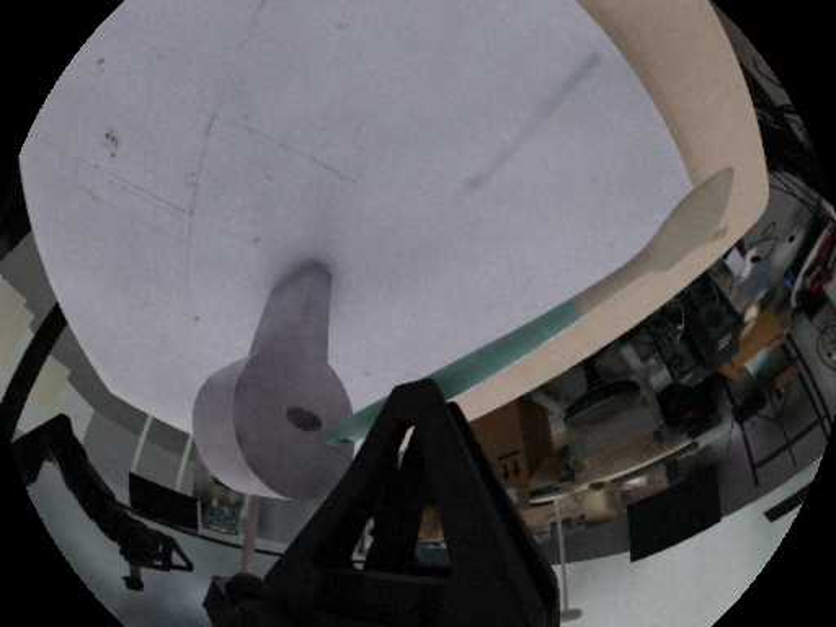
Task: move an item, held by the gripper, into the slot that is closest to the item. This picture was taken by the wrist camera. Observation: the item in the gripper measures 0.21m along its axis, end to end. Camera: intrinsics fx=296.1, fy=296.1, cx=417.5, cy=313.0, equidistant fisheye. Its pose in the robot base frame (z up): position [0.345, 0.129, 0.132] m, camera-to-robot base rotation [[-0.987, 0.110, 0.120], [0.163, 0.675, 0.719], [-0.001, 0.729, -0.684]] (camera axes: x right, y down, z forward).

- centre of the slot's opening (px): (304,420)
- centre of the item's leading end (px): (326,441)
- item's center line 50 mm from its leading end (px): (431,392)
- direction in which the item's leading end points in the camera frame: [-0.85, 0.50, 0.18]
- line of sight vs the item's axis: 52 degrees
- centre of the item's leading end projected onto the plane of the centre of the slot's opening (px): (315,442)
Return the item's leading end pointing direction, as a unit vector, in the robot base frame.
[0.91, 0.33, 0.24]
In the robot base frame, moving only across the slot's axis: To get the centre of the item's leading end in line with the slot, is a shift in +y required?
no
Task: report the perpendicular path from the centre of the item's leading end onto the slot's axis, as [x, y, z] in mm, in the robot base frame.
[2.7, -7.4, -7.5]
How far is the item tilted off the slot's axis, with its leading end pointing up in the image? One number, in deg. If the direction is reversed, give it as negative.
-13
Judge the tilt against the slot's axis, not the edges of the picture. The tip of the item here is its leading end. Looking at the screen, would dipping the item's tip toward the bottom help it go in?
No
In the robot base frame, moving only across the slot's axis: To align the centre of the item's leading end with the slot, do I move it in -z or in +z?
-z
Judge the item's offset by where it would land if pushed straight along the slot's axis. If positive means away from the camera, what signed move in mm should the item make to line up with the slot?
-4 mm
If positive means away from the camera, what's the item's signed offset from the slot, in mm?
+4 mm
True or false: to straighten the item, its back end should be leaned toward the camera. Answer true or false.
true
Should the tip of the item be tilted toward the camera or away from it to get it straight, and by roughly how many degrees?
Away from the camera, 7°
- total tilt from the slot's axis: 14 degrees
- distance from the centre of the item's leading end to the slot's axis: 11 mm
